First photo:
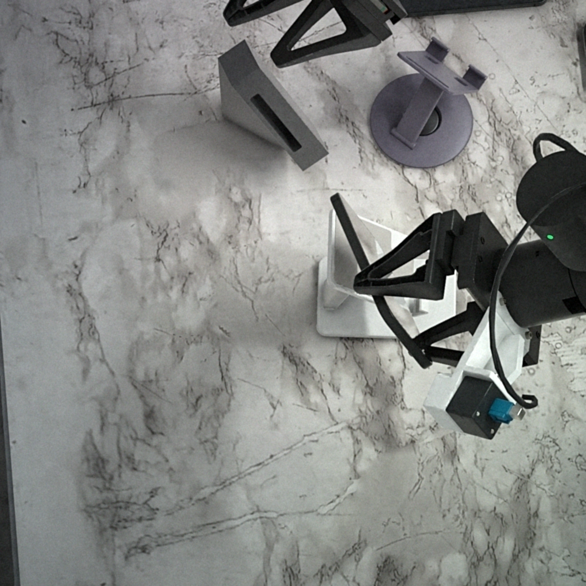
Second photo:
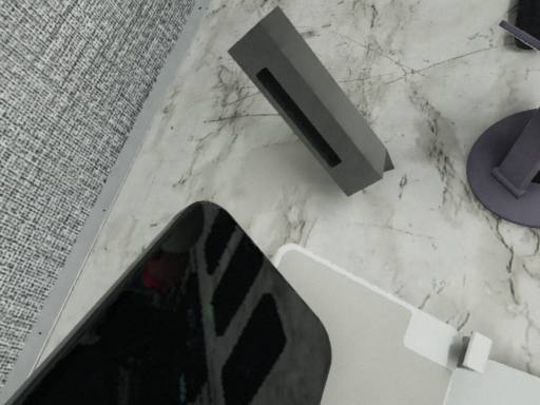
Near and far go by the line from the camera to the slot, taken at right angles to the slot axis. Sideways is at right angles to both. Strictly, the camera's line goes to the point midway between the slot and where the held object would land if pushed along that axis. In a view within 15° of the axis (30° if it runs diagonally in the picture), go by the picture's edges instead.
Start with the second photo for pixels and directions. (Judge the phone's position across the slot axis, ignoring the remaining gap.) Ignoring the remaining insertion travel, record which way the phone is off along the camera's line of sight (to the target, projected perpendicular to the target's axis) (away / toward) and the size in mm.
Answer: Toward, 12 mm

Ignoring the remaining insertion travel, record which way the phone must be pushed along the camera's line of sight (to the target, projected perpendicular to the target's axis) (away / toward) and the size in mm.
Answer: Away, 12 mm

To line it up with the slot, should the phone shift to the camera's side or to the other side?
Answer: the other side

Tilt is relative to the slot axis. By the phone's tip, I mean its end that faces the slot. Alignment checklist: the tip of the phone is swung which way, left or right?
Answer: right

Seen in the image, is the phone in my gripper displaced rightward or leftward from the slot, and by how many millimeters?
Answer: Rightward, 14 mm
